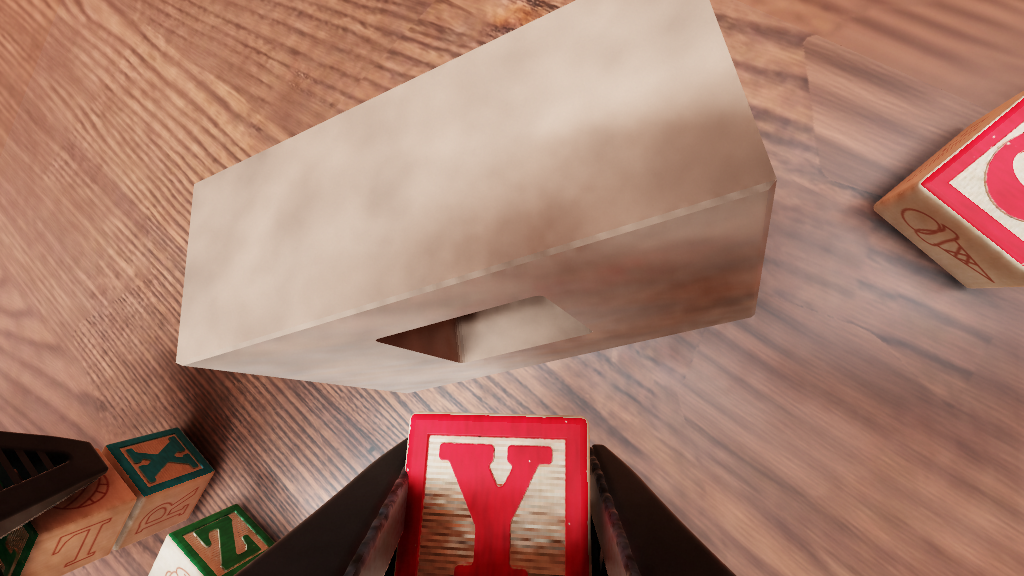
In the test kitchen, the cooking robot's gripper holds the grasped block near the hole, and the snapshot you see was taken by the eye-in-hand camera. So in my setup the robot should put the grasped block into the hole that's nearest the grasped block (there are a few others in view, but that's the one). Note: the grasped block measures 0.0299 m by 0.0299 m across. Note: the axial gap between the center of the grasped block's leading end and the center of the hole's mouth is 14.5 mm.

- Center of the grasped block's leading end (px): [508, 419]
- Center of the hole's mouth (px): [493, 336]
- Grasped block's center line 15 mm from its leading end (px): [505, 504]
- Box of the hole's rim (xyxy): [371, 294, 594, 363]
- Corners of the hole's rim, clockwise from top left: [371, 340], [541, 294], [594, 332], [462, 363]
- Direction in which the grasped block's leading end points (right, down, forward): [0.04, -0.94, 0.33]
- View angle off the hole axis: 75°
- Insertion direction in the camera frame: [-0.14, -0.93, 0.34]
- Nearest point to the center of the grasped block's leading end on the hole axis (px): [503, 415]
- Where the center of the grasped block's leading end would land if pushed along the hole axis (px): [499, 345]
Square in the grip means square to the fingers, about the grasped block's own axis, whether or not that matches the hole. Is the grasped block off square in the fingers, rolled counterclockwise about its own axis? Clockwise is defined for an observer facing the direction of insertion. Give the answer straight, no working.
Yes
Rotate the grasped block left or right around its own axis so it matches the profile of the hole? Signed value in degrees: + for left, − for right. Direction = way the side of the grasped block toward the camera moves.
+17
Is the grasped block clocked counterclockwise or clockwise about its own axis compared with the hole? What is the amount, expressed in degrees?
17° clockwise
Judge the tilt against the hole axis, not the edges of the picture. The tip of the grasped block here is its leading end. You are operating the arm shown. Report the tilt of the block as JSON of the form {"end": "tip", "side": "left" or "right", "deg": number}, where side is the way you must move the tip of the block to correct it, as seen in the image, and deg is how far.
{"end": "tip", "side": "left", "deg": 10}
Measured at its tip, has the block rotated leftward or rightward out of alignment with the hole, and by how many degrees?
Rightward, 10°
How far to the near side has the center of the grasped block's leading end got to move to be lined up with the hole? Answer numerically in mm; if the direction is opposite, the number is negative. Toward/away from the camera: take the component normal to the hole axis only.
+8.4
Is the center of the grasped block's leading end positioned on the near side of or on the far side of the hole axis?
Far side
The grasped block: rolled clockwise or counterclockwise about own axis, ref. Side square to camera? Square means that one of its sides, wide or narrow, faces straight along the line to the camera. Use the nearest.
Counterclockwise
